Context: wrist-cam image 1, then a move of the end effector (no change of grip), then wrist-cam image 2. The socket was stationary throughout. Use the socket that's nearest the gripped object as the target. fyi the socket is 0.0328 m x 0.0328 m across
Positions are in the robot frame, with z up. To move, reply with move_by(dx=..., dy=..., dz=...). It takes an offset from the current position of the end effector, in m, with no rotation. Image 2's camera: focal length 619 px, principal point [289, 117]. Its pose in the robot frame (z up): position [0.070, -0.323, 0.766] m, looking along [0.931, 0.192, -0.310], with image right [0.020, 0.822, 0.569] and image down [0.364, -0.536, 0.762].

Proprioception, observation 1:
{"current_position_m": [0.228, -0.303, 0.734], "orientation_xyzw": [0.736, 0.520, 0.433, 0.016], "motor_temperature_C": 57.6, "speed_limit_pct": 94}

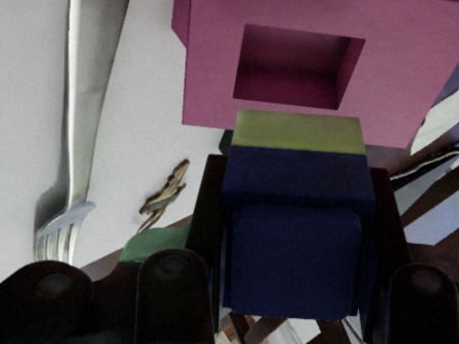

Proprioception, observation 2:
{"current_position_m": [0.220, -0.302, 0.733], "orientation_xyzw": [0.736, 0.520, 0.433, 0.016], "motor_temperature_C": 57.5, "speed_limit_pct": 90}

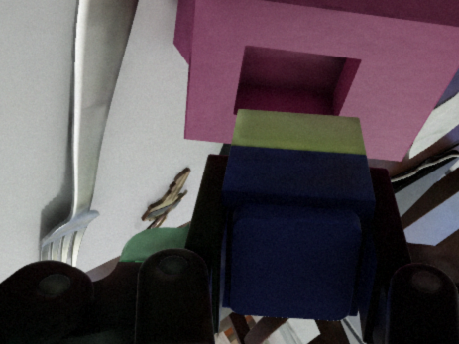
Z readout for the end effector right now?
0.733 m
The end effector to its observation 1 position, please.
move_by(dx=0.008, dy=-0.001, dz=0.001)
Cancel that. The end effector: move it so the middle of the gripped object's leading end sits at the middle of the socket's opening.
move_by(dx=0.006, dy=0.014, dz=-0.021)
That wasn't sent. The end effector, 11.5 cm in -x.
move_by(dx=-0.115, dy=0.000, dz=0.000)
